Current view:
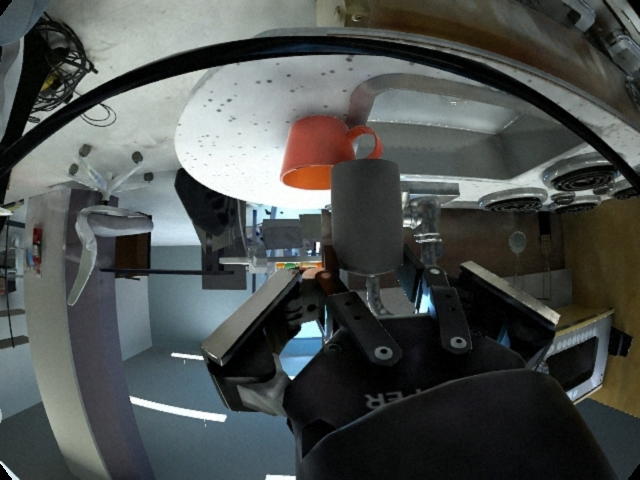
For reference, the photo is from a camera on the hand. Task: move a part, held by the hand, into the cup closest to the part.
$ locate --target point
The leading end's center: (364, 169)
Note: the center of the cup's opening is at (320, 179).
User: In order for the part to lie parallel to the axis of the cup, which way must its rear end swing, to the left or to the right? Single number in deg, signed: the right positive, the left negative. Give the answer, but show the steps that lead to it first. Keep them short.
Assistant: Leading end at (364, 169)
50 mm back along its center line: (368, 250)
If it were straight, that would be at (369, 250)
The difference has a component of 0.1 px to the left
At about 1.67 px/mm, that's 0.1 / 1.67 = 0.1 mm
Its rear end leans asin(0.1 / 50) = 0° that way
=> 0
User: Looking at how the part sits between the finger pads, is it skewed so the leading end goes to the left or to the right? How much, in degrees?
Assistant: left, 1°
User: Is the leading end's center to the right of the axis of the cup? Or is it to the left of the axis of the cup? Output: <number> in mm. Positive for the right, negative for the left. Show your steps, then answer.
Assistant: Leading end at (364, 169), cup at (320, 179)
Gap along the axis ≈ 3.4 mm
Pushed straight in, it lands at (364, 164)
Its miss has a component of 44.6 px to the right
Scale that way ≈ 1.49 px/mm
Offset = 44.6 / 1.49 = 29.9 mm
=> 29.9
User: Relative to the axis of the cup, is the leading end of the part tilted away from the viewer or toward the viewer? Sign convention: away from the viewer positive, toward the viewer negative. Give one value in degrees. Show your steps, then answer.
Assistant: If it were straight, the part would be seen about 70° from end-on
It's seen about 74° from end-on
Its rear end leans 74 - 70 = 4° away from the viewer, so its leading end points toward the viewer
=> -4
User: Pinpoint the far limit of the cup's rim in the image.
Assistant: (323, 189)
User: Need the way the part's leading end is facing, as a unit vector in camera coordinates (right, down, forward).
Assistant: [-0.03, -1.00, 0.03]
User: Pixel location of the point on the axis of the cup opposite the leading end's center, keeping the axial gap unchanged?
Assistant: (320, 184)
